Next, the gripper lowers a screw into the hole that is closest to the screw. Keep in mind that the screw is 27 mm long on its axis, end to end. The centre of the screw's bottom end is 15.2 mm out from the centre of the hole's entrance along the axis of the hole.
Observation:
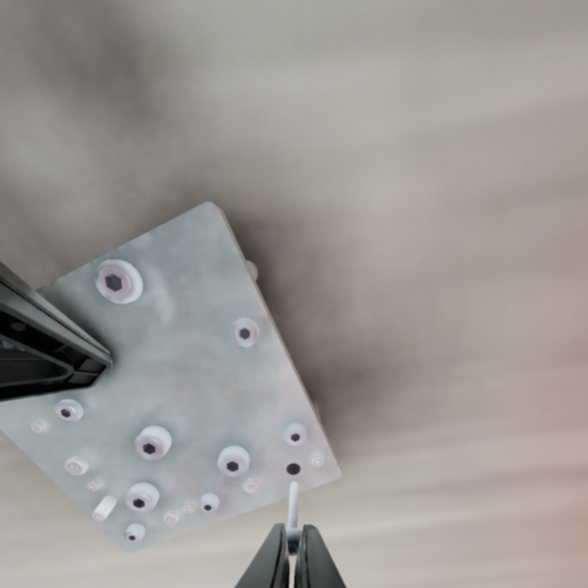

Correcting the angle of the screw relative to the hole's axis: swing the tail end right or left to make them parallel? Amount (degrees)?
right, 3°
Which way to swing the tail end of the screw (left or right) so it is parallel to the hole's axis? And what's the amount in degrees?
right, 3°
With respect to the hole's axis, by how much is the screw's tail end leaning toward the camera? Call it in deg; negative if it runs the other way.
-5
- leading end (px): (294, 484)
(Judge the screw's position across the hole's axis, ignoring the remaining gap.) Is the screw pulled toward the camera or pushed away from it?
pulled
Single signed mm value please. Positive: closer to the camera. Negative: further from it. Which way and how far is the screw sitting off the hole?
4
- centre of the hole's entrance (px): (293, 469)
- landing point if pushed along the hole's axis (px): (293, 460)
